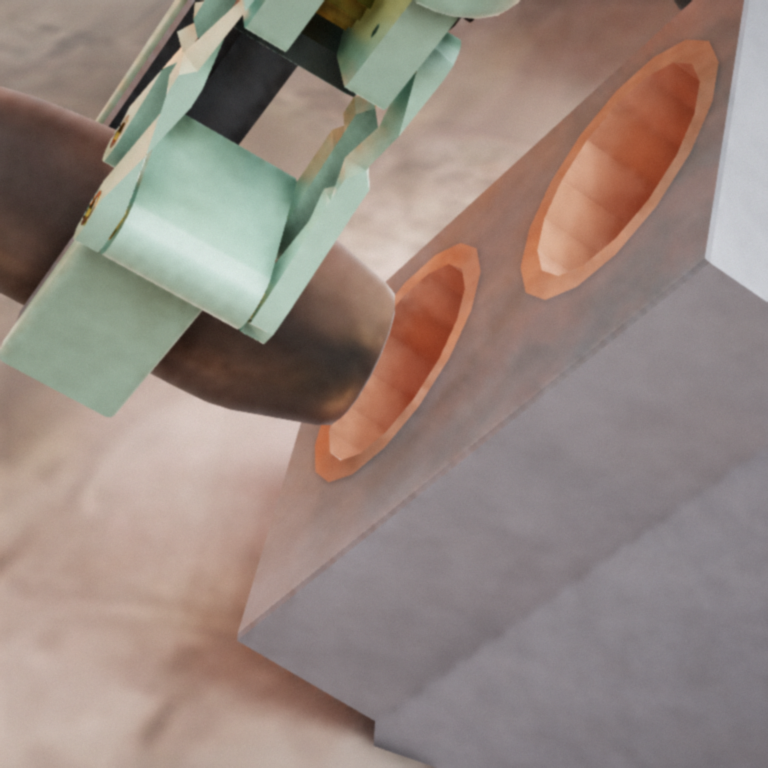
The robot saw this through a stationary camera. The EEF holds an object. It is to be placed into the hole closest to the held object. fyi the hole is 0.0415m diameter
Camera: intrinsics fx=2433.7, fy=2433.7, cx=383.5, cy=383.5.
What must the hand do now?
Tilt the object's tail end 7° up in the image and 6° toward the camera, pivoting on its leading end. Shift the object 2.9 mm up in the image and 3.5 mm away from the camera. Then guide it straight in.

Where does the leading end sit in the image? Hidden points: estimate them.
(364, 360)

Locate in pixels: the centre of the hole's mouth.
(395, 361)

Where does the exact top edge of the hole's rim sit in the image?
(457, 264)

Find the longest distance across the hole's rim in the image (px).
226 px

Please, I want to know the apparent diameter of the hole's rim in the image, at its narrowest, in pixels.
68 px

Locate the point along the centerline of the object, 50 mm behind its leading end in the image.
(117, 240)

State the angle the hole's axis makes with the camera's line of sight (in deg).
72°

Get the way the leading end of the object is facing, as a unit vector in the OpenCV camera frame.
[0.88, 0.43, 0.20]

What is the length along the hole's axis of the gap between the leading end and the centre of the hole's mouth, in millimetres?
6.1 mm

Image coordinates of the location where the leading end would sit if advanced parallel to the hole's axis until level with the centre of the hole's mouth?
(391, 377)

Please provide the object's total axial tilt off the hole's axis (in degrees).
9°
